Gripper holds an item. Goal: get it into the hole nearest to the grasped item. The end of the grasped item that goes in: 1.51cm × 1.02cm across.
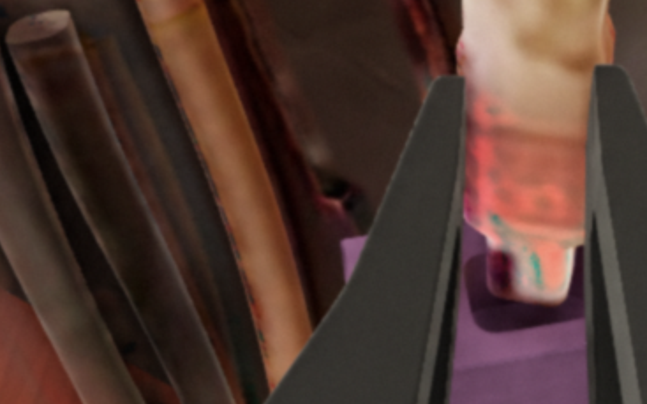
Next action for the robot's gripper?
Roll the item 24° anticlockwise, as seen from its back end. Then guide it straight in.
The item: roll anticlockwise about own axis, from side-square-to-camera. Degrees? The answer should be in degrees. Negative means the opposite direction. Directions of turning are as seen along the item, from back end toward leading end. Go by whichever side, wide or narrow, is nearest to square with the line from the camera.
-11
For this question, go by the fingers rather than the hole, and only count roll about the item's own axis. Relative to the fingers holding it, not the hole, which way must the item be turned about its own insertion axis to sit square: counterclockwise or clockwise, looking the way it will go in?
Counterclockwise
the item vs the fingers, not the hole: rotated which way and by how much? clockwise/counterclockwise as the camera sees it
clockwise, 11°
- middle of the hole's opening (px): [532, 285]
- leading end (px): [531, 272]
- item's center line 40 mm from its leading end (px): [533, 58]
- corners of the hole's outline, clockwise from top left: [459, 257], [585, 236], [609, 314], [476, 337]
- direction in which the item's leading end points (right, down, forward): [0.03, 0.75, 0.66]
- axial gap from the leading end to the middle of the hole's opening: 3.0 mm
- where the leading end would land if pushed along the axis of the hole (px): [531, 285]
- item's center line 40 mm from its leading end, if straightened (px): [531, 57]
